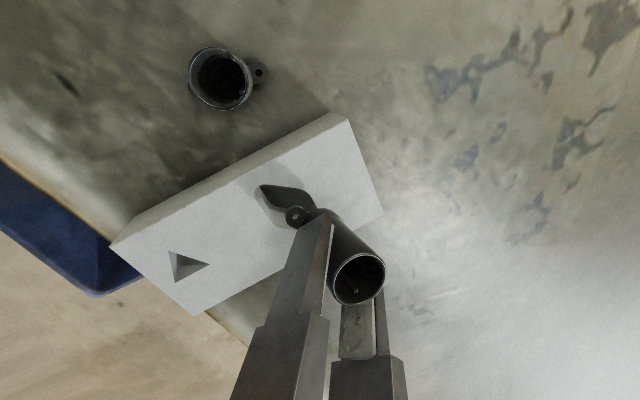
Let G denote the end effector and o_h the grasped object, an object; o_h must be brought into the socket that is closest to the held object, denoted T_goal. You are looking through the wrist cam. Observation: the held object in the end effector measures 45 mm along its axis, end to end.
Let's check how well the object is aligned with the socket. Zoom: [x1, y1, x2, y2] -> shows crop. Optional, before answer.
[220, 170, 410, 360]
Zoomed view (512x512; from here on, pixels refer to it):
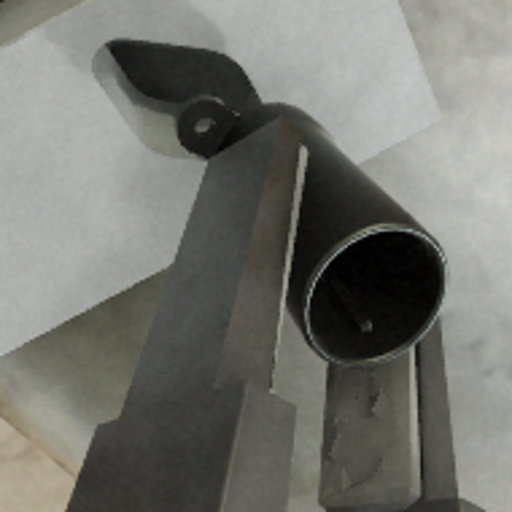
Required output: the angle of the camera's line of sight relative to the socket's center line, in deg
29°
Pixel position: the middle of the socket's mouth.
(191, 105)
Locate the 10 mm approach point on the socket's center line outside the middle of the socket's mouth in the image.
(198, 129)
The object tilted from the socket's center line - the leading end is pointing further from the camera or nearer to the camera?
further
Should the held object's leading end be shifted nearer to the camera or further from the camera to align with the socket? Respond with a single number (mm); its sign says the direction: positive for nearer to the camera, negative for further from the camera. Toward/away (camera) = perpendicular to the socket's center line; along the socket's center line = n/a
7
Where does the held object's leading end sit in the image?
(268, 162)
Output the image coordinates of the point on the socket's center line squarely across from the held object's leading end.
(204, 151)
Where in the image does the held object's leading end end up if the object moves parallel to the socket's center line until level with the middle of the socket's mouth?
(248, 116)
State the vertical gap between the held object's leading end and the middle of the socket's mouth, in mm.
18 mm
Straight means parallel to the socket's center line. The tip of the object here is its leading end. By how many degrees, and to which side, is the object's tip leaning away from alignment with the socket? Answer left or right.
7 degrees, left
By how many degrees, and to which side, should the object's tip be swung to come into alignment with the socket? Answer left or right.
7 degrees, right
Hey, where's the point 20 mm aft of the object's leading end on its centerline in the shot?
(307, 210)
